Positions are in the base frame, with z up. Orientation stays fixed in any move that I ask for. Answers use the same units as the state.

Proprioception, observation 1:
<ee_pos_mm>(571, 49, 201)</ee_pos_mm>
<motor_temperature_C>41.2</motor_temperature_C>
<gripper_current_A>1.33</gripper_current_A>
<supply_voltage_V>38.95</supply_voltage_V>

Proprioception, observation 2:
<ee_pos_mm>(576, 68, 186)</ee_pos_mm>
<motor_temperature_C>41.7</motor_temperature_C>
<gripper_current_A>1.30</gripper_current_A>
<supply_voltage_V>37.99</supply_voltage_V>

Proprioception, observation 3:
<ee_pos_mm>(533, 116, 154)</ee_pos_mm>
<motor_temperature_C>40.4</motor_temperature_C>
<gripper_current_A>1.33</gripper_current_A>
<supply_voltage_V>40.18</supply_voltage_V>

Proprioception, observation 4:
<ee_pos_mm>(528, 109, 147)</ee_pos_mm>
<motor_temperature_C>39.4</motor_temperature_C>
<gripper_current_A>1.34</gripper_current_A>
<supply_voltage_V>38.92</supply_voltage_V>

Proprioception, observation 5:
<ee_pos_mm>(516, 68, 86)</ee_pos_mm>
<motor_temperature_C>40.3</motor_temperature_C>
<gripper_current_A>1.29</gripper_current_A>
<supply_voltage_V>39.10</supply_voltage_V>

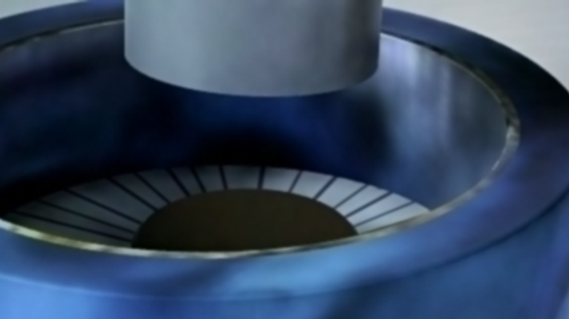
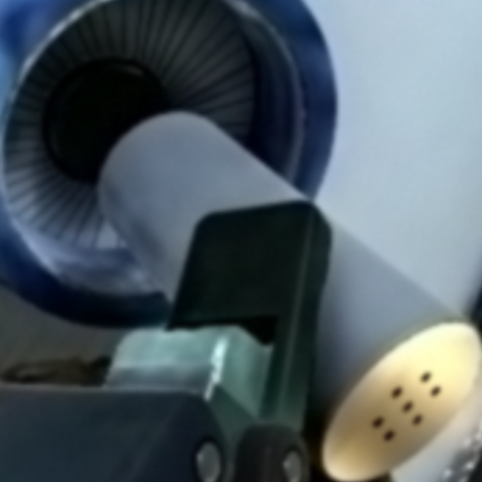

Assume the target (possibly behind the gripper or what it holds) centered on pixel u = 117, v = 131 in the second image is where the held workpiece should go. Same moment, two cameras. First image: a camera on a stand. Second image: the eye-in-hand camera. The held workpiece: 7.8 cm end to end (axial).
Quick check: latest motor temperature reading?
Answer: 40.3 C
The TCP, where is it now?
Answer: (516, 68, 86)
